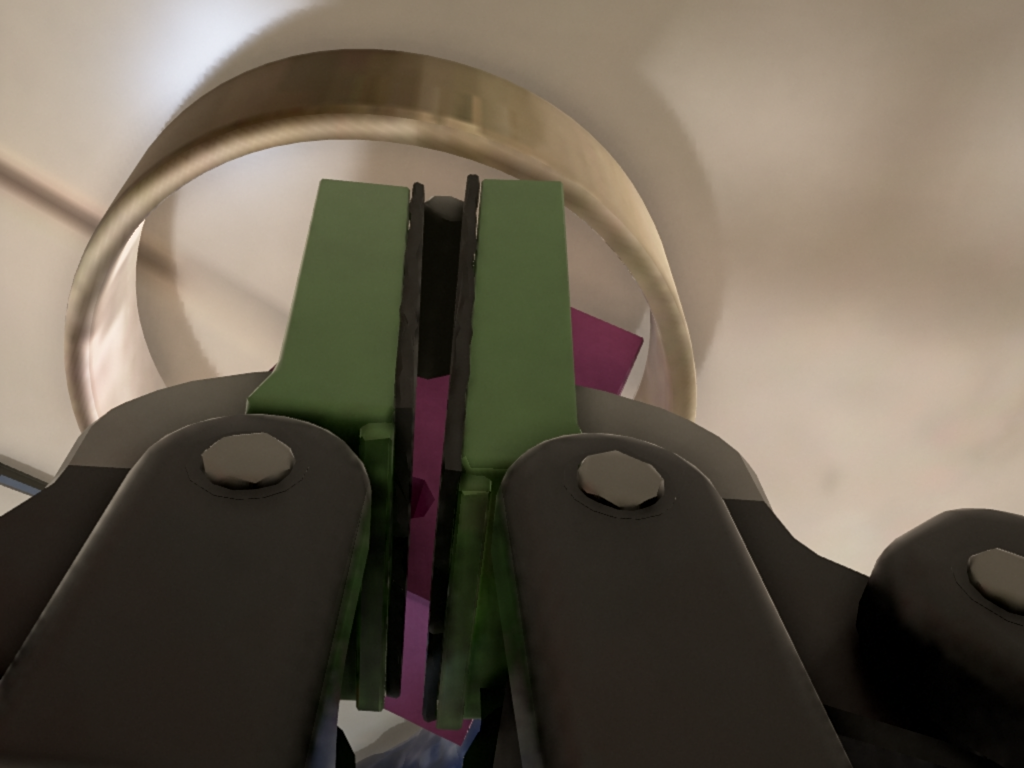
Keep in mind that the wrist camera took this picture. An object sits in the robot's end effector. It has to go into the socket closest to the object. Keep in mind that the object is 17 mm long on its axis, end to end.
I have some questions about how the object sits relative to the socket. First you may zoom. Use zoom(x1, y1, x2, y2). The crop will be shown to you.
zoom(180, 150, 630, 600)
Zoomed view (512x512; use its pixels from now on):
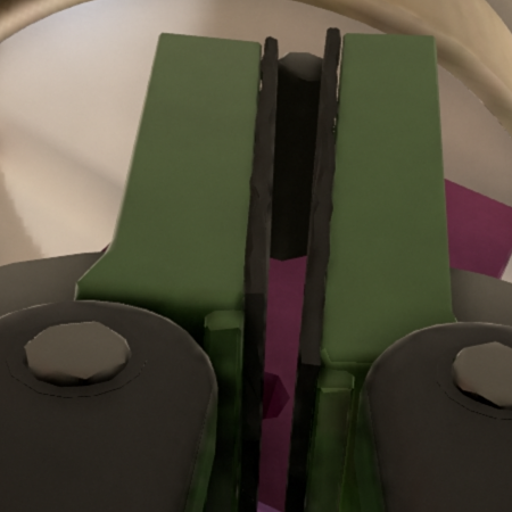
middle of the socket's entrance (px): x=248, y=391
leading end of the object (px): x=281, y=242
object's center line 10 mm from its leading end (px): x=296, y=139
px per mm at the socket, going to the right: 11.4
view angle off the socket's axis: 47 deg
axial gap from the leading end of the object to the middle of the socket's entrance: 0.014 m
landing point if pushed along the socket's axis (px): x=248, y=360
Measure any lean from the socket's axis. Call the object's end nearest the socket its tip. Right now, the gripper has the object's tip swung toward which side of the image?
Right
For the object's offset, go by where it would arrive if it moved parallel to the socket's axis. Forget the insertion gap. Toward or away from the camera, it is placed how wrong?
Too far away from the camera
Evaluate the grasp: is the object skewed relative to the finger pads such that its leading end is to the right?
no
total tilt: 6 deg
